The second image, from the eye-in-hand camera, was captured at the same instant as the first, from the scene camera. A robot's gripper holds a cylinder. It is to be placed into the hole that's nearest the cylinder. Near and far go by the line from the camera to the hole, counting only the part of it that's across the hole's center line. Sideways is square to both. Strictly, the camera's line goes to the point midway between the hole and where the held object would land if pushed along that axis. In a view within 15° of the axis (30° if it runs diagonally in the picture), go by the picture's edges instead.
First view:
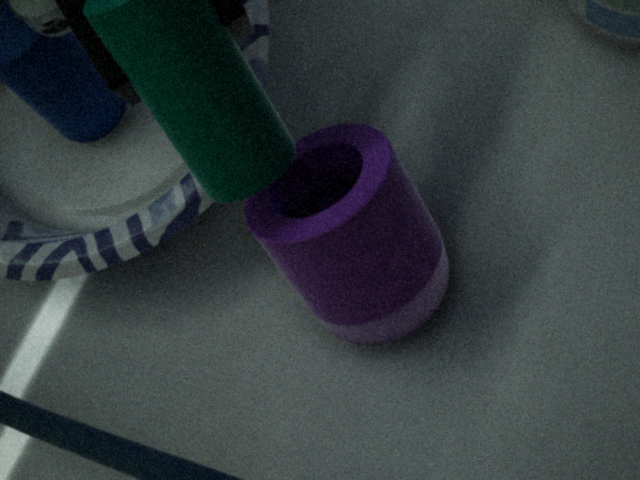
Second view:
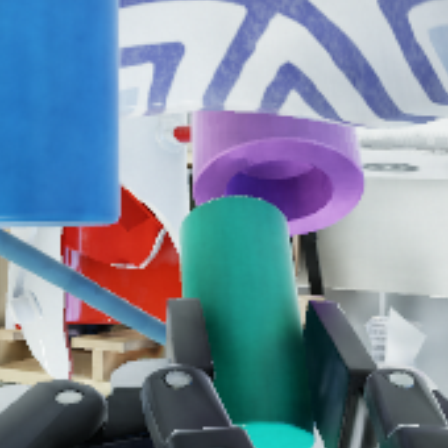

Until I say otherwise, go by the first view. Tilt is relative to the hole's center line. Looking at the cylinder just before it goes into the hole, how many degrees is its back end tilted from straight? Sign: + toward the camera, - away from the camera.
-5.8°

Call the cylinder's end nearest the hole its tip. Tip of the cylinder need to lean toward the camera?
No

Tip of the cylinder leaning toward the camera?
Yes

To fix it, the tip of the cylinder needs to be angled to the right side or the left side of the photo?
It needs to be angled to the right side.

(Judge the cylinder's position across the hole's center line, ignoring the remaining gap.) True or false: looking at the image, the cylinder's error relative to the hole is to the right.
False
